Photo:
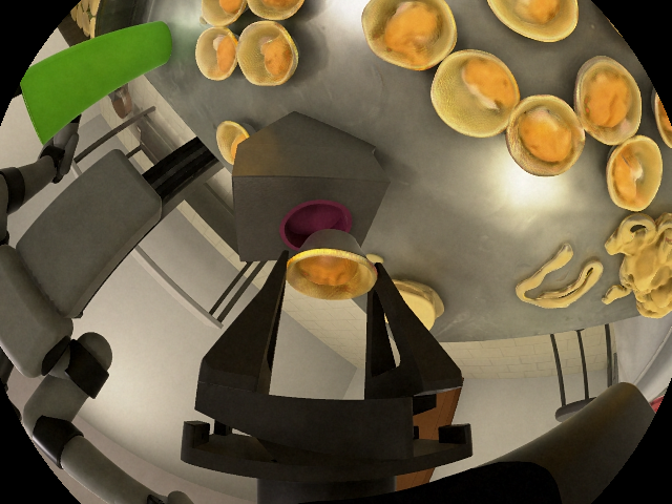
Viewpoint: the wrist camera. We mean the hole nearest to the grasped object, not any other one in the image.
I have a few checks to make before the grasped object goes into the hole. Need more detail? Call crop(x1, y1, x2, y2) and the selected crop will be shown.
crop(220, 160, 410, 350)
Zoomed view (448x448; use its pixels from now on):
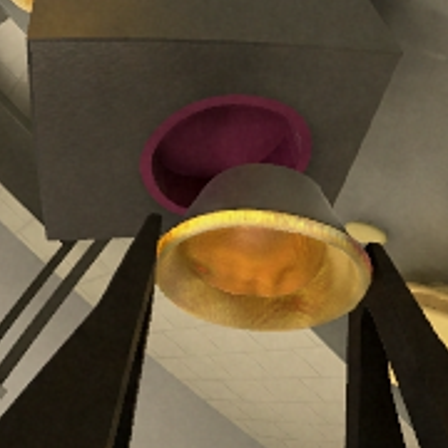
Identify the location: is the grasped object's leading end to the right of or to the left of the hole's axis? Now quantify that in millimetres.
6.7 mm right
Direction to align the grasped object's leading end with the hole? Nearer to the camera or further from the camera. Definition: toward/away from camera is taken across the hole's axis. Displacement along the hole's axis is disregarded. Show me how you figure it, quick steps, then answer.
Leading end at (261,201), hole at (226,162)
Gap along the axis ≈ 24.0 mm
Pushed straight in, it lands at (244,136)
Its miss has a component of 21.5 px nearer to the camera
Scale that way ≈ 2.39 px/mm
Offset = 21.5 / 2.39 = 9.0 mm
Answer: Further
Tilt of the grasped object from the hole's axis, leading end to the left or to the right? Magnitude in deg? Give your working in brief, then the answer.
Leading end at (261,201)
20 mm back along its center line: (259,269)
If it were straight, that would be at (279,267)
The difference has a component of 19.6 px to the left
At about 4.31 px/mm, that's 19.6 / 4.31 = 4.5 mm
Its back end leans asin(4.5 / 20) = 13° that way, so its leading end points to the right
Answer: 13 deg right
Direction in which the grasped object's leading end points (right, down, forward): [0.01, -0.81, 0.59]
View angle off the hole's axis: 48 deg
